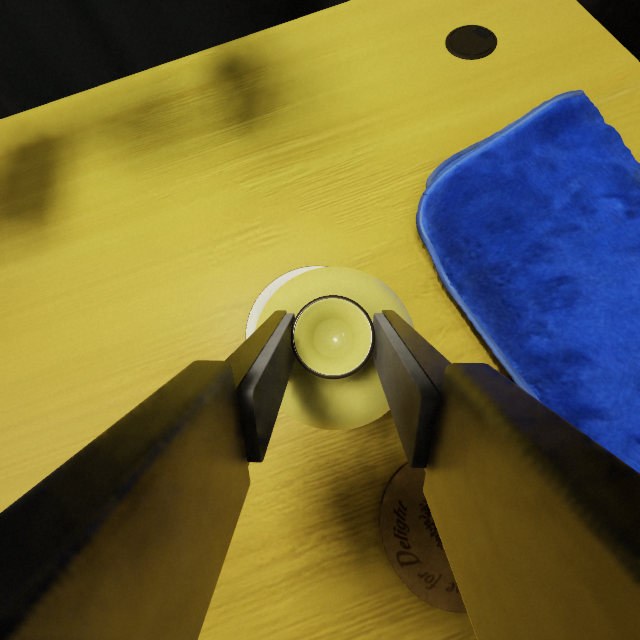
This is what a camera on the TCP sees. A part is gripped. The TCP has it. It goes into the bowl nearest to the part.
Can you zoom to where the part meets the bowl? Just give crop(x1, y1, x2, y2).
crop(210, 190, 580, 560)
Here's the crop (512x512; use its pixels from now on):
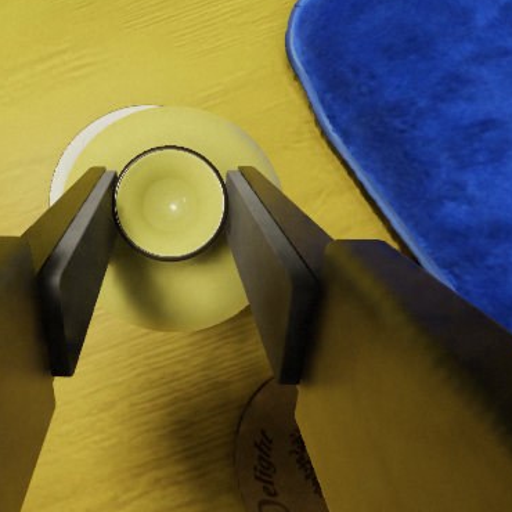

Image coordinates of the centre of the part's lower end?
[170, 212]

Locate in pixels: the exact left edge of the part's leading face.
[61, 213]

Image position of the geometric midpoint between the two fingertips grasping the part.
[171, 199]

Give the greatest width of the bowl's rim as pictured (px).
186 px

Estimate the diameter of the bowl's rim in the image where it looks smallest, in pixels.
180 px

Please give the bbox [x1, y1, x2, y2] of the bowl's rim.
[54, 108, 239, 291]

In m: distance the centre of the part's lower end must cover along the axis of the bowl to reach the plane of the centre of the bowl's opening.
Hard to tell from nearly end-on: about 0.027 to 0.043 m. A look from the side would help.

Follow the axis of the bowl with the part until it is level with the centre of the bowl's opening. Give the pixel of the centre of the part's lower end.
[171, 223]

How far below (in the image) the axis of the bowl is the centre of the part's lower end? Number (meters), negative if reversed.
0.013

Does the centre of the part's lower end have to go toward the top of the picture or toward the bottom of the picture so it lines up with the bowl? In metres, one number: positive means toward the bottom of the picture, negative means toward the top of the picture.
-0.013

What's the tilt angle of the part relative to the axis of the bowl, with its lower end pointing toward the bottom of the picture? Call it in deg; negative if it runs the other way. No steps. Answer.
-3

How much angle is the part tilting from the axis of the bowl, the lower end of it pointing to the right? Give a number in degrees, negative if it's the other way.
-1

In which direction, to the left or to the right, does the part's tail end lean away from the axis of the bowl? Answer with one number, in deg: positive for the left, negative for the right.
-1

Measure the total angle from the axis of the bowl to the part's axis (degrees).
3 degrees
